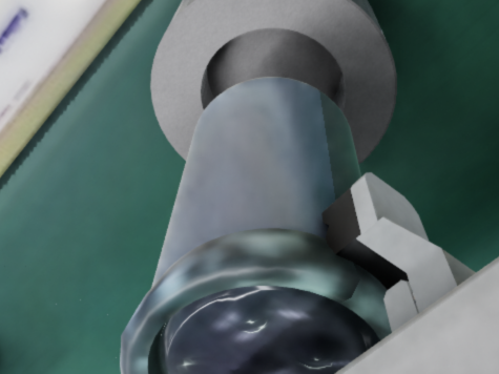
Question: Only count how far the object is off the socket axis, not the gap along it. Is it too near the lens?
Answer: No
